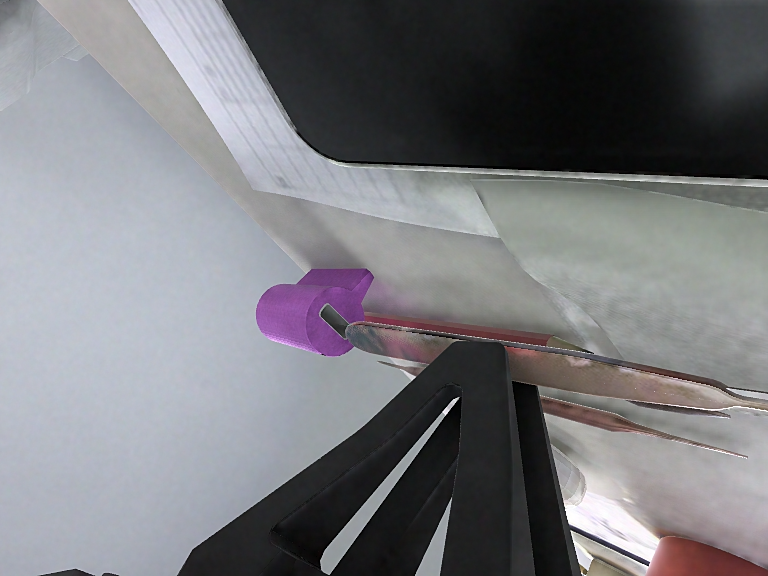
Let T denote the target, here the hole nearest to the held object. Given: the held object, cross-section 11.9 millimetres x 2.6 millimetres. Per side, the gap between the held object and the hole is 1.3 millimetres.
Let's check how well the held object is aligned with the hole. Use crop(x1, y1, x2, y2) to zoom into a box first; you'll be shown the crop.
crop(300, 240, 460, 400)
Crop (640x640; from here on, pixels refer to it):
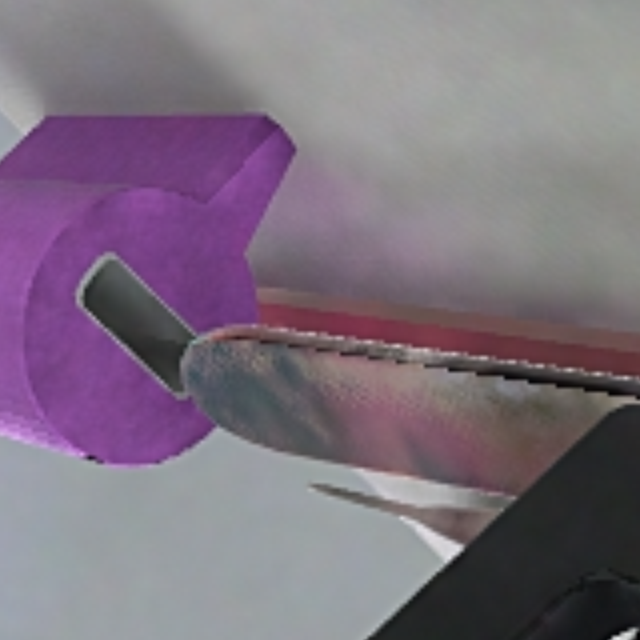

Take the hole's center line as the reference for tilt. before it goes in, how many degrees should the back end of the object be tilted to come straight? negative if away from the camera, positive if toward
+7°

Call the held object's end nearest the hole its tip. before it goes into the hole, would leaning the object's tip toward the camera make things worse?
yes

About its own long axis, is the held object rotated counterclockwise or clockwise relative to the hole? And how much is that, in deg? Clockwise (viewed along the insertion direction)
23° clockwise

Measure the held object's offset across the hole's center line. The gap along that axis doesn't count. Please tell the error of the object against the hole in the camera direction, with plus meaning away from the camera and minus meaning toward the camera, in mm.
+4.0 mm

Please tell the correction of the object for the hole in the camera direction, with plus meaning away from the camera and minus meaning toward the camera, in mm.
-4.0 mm
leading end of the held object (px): (189, 377)
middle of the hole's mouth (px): (146, 327)
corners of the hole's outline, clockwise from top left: (110, 252), (212, 353), (181, 399), (75, 299)
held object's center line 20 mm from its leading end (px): (351, 404)
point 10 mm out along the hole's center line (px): (210, 338)
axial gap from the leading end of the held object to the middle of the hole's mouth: 2.4 mm
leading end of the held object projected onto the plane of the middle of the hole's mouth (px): (174, 374)
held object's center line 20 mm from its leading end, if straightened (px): (330, 405)
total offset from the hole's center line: 5.4 mm
